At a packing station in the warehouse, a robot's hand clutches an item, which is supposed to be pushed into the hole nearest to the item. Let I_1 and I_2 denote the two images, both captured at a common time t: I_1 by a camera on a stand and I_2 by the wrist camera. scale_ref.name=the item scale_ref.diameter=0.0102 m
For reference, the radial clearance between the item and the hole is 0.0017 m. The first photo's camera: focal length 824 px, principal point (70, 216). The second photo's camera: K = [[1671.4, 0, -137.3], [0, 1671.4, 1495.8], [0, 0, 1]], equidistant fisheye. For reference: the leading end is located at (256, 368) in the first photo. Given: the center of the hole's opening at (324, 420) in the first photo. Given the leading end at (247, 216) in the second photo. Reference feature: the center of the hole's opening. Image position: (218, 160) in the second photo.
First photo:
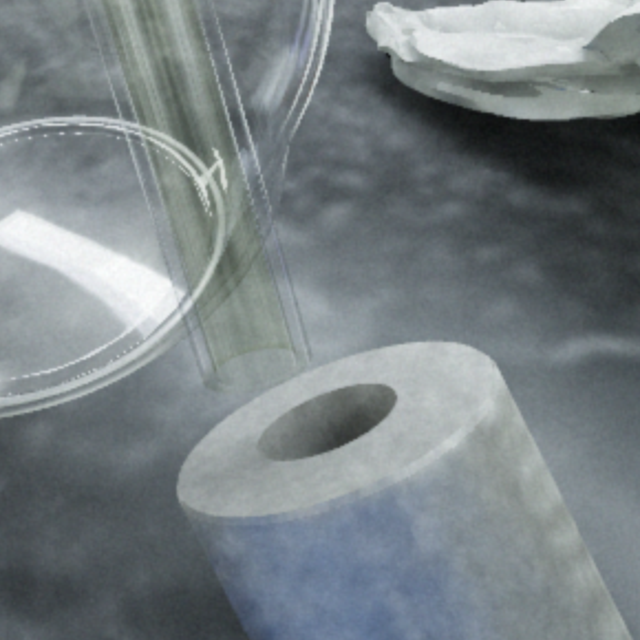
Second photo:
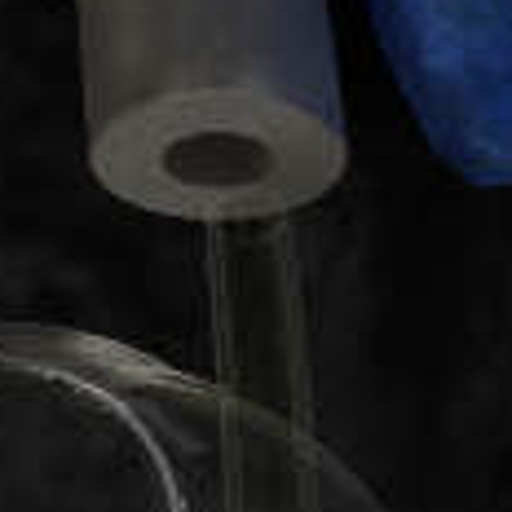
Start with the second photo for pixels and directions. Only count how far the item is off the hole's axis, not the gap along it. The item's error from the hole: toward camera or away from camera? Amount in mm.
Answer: Away from camera, 2.2 mm.

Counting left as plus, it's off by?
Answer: -2.8 mm

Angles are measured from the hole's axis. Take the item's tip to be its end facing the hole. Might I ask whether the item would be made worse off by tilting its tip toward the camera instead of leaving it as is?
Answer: No

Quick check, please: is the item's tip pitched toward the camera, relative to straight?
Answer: No
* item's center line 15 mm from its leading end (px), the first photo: (211, 215)
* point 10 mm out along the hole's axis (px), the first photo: (276, 323)
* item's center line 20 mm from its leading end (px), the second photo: (258, 336)
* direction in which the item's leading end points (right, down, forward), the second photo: [0.03, -1.00, -0.02]
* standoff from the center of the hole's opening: 7.3 mm
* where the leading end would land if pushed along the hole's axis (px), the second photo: (243, 169)
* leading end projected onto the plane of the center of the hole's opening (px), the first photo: (292, 439)

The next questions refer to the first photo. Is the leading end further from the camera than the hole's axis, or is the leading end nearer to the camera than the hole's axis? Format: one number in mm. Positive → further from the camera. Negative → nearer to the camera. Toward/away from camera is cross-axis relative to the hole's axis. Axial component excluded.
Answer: -1.0

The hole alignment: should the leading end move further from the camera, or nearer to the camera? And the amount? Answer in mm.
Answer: 1.0 mm further
